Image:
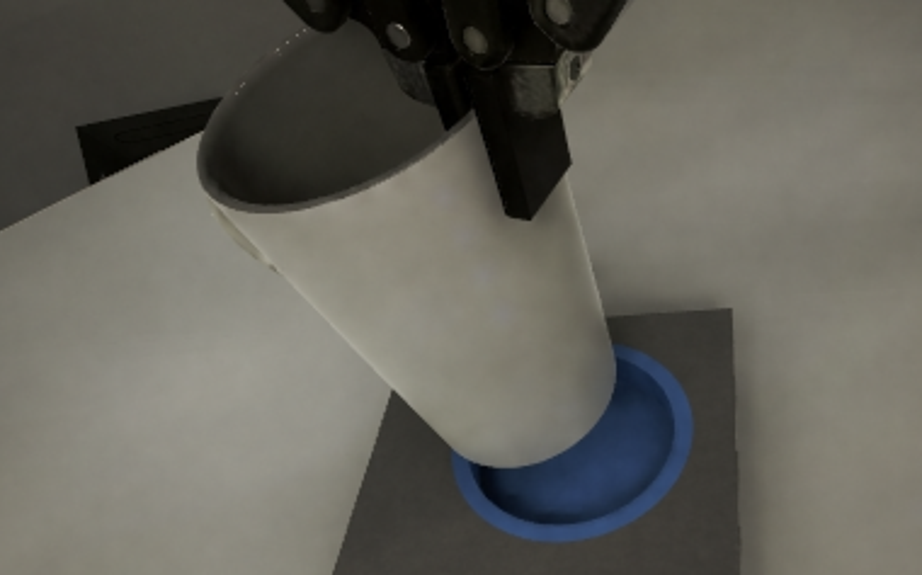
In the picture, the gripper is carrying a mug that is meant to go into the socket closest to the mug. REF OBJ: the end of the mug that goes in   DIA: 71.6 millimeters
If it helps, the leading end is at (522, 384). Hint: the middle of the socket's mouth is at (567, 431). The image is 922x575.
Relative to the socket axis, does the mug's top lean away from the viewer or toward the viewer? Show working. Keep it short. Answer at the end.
If it were straight, the mug would be seen about 43° from end-on
It's seen about 39° from end-on
Its top leans 43 - 39 = 4° toward the viewer, so its leading end points away from the viewer
Final answer: toward

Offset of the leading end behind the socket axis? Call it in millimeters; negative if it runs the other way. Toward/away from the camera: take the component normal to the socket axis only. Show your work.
Leading end at (522, 384), socket at (567, 431)
Gap along the axis ≈ 13.0 mm
Pushed straight in, it lands at (531, 405)
Its miss has a component of 37.3 px away from the viewer
Scale that way ≈ 2.09 px/mm
Offset = 37.3 / 2.09 = 17.8 mm
Final answer: +17.8

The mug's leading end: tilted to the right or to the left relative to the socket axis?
right

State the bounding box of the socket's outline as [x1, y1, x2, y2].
[468, 353, 674, 525]

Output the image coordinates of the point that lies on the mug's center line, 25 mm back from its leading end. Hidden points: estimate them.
(499, 343)

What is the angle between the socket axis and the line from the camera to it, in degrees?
38

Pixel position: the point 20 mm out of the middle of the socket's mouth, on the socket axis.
(556, 397)

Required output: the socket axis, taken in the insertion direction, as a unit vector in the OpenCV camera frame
[0.26, 0.63, 0.74]

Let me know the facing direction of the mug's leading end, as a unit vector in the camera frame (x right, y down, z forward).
[0.33, 0.55, 0.77]

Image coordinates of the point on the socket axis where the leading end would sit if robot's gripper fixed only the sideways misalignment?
(560, 410)

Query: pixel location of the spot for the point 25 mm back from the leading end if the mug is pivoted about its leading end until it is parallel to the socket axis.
(504, 337)
